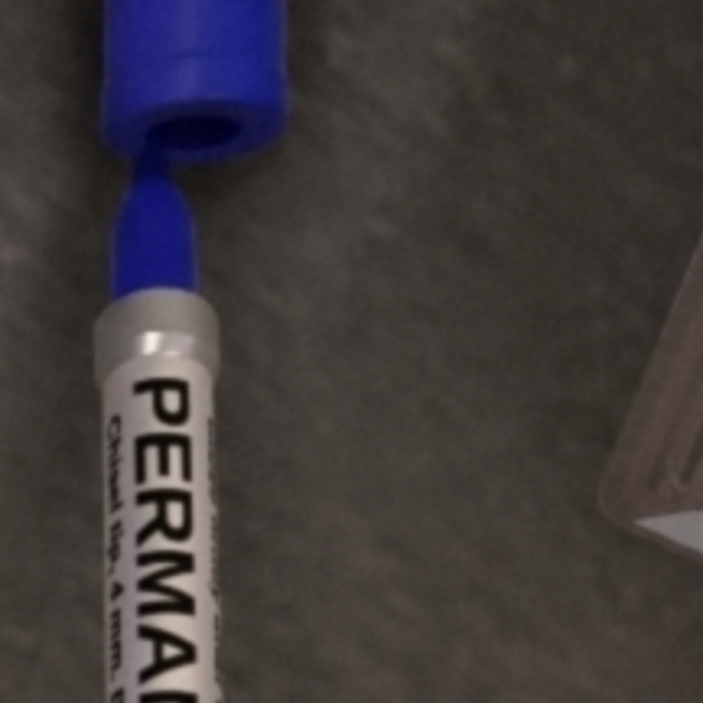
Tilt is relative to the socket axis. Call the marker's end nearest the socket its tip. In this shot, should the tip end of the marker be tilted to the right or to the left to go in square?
It should be tilted to the right.
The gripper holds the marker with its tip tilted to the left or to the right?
The tip is tilted to the left.
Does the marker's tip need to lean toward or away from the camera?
It needs to lean toward the camera.
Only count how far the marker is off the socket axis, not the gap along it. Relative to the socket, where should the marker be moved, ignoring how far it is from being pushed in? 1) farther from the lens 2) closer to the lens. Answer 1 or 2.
1
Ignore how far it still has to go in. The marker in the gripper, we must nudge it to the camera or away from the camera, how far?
Away from the camera, 4.0 mm.
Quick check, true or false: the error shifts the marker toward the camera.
True
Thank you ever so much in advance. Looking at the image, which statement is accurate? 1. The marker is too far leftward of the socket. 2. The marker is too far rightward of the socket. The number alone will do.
1
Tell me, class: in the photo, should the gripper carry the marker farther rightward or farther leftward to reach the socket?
It should carry it farther rightward.
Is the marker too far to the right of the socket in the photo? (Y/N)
N
